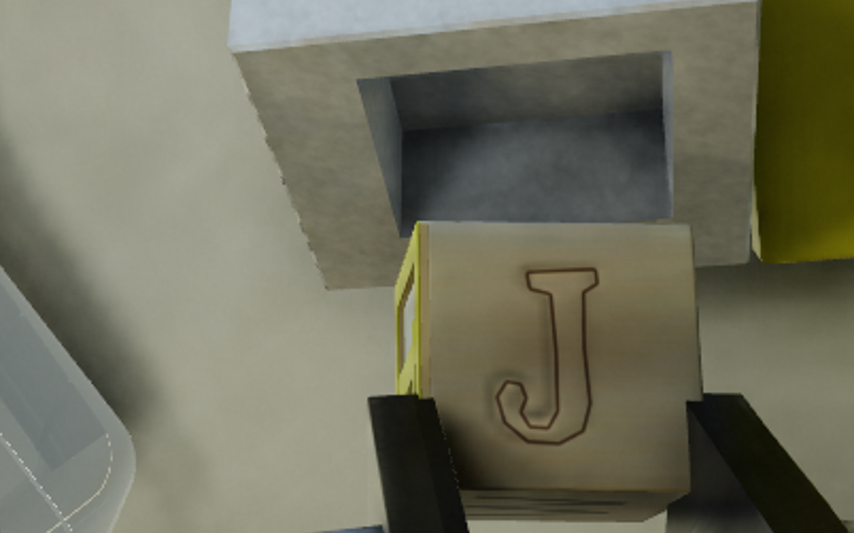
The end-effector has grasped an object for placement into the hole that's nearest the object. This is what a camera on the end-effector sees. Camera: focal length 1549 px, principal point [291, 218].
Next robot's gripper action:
Tilt the object's back end 15.1° toward the camera, pivoting on its leading end. Roll it 13.3° counterclockwise, as seen from its back end. Shift the object 3.1 mm toward the camera. Then guide it straight in.
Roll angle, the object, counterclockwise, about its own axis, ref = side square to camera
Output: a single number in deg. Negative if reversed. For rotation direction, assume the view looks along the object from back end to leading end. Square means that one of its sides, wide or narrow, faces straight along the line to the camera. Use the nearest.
-9.3
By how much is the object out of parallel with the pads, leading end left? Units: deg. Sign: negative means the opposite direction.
-1.8
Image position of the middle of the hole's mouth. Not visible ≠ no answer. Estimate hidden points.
[523, 153]
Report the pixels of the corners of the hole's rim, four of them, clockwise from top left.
[351, 79], [671, 49], [676, 218], [400, 238]
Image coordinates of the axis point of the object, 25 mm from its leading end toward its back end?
[540, 470]
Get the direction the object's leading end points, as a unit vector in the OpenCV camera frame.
[0.01, -0.95, 0.30]
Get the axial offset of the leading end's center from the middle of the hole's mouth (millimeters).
12.9 mm
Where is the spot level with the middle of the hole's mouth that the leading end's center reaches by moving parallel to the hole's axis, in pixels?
[529, 167]
